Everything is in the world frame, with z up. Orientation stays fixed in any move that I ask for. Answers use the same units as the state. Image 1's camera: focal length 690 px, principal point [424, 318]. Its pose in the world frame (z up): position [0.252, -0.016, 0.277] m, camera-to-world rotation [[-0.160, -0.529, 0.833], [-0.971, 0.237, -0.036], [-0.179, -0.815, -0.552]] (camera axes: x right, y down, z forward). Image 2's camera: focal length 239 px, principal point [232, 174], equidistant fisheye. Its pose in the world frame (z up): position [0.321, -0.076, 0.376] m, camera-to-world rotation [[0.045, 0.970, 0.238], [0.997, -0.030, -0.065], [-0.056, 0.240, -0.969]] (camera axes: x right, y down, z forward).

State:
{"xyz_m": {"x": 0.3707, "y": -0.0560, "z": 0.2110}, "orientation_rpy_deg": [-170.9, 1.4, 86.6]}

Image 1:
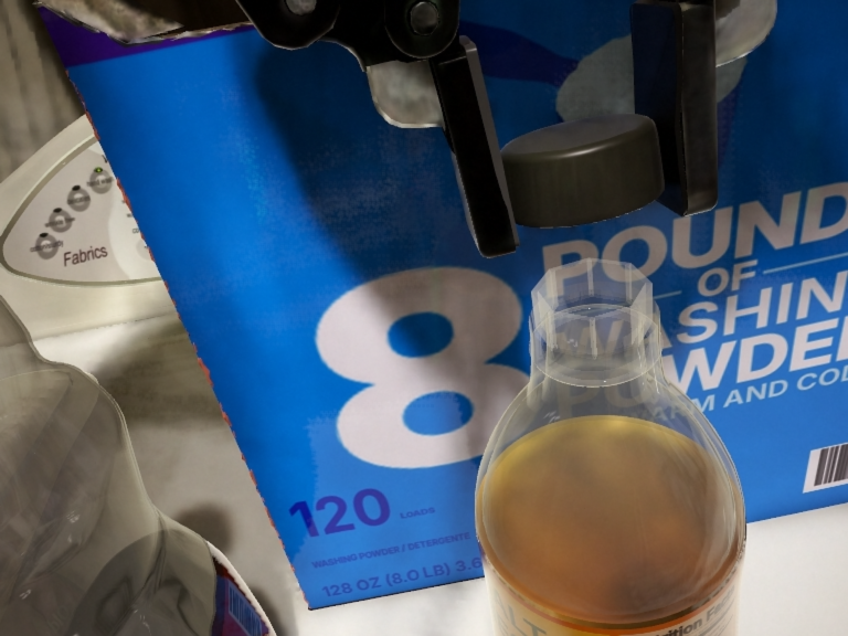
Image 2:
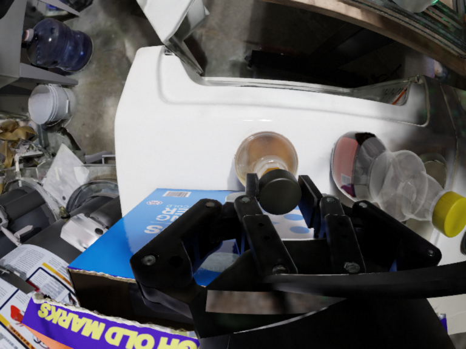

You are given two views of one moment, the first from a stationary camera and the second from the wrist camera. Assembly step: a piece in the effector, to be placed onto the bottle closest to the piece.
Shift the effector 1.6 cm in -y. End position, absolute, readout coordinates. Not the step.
{"x": 0.3707, "y": -0.0720, "z": 0.2110}

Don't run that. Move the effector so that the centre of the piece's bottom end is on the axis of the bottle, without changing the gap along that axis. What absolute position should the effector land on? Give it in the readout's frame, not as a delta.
{"x": 0.3704, "y": -0.0562, "z": 0.2110}

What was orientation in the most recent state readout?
[-170.9, 1.4, 86.6]
